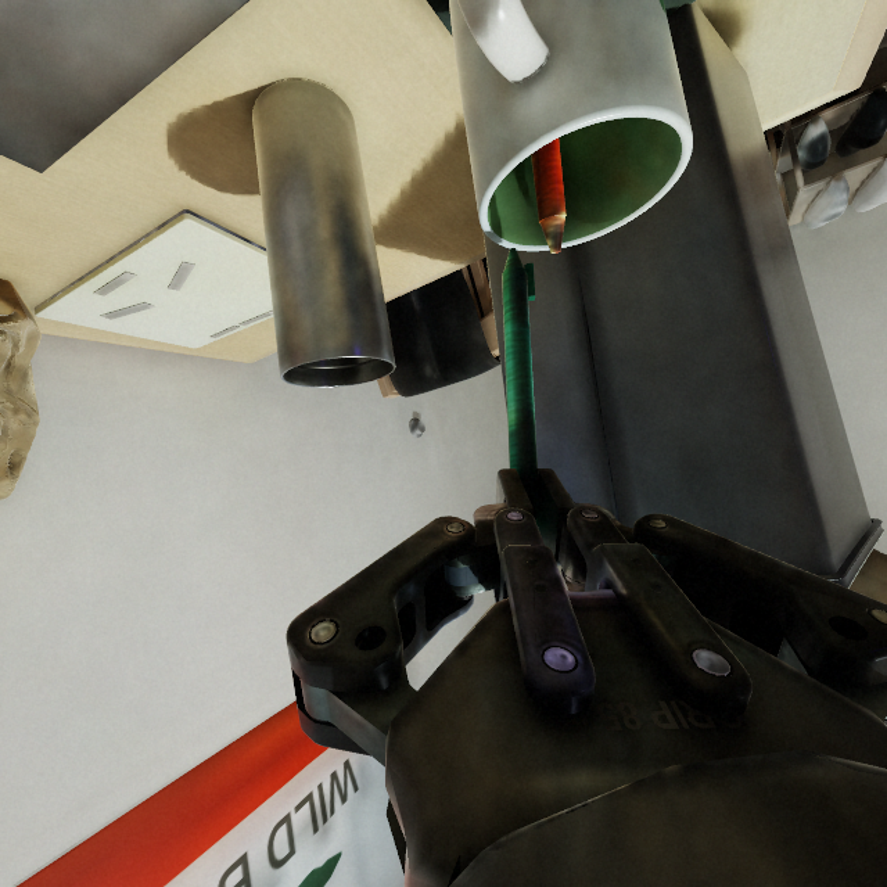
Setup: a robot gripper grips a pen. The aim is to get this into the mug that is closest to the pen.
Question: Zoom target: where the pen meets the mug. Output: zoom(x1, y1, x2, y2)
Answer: zoom(340, 0, 840, 500)
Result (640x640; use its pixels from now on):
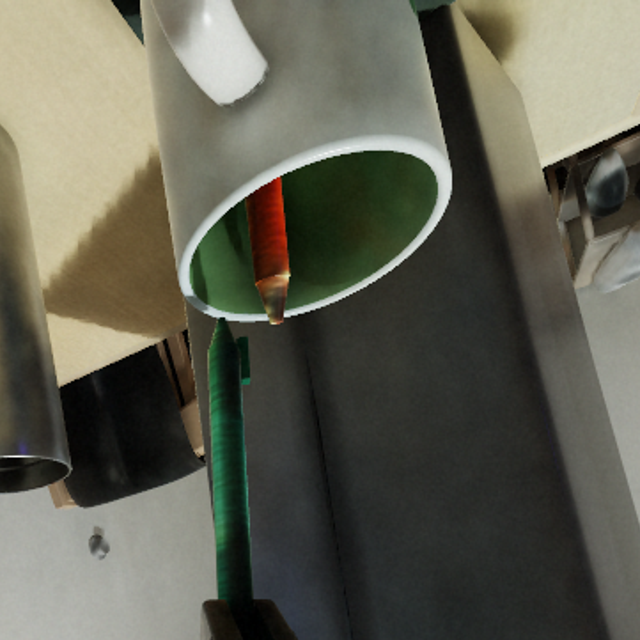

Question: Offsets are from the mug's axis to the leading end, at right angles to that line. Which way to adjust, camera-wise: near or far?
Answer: Near.

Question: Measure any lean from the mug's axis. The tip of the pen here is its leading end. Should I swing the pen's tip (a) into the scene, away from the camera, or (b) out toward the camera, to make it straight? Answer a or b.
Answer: b

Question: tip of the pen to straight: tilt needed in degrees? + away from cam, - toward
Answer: -13°

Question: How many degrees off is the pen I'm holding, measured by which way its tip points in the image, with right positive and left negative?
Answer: 5°

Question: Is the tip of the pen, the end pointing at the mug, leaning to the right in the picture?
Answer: Yes
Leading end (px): [221, 319]
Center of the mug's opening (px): [305, 253]
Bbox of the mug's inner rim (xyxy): [187, 151, 440, 318]
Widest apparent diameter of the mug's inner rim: 270 px
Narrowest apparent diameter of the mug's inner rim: 132 px
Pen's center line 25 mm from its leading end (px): [224, 378]
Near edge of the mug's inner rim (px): [304, 166]
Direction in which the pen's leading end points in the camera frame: [0.00, -0.97, 0.25]
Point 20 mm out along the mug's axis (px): [315, 310]
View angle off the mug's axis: 60°
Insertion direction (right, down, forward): [-0.15, -0.99, 0.06]
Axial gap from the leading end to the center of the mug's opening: 6 mm
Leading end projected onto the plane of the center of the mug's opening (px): [219, 304]
